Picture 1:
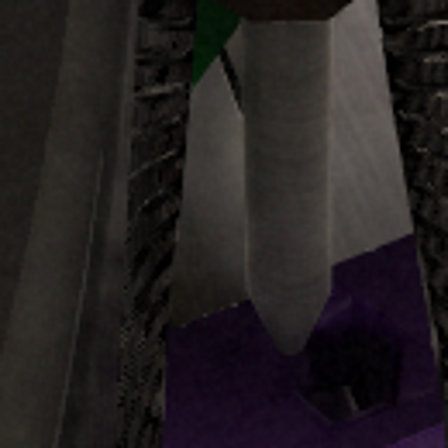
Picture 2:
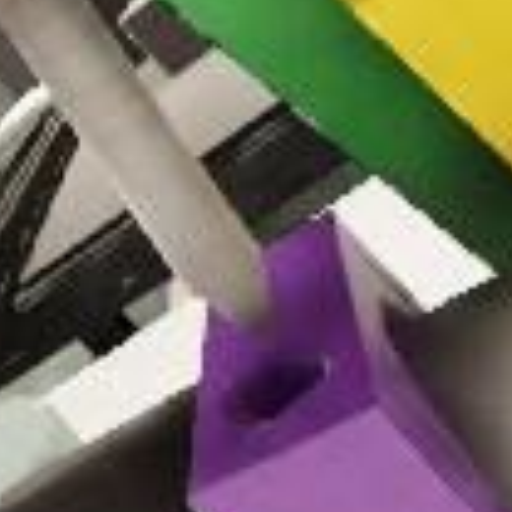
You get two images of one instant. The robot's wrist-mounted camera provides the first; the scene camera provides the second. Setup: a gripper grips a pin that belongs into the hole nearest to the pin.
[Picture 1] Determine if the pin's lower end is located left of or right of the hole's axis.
Left
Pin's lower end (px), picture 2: (263, 328)
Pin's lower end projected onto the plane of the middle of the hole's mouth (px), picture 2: (286, 354)
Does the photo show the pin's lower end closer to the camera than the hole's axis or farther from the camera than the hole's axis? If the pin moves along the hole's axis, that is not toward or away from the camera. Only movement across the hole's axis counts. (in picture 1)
Farther
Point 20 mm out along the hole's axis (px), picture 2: (80, 168)
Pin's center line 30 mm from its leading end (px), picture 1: (286, 15)
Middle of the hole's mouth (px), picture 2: (272, 382)
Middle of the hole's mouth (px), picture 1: (340, 360)
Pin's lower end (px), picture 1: (289, 344)
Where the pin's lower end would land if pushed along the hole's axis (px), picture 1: (293, 360)
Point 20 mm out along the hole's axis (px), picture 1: (304, 212)
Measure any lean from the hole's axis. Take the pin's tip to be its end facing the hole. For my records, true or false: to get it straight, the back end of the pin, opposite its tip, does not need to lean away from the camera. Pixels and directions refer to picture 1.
True
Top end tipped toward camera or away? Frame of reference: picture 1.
away
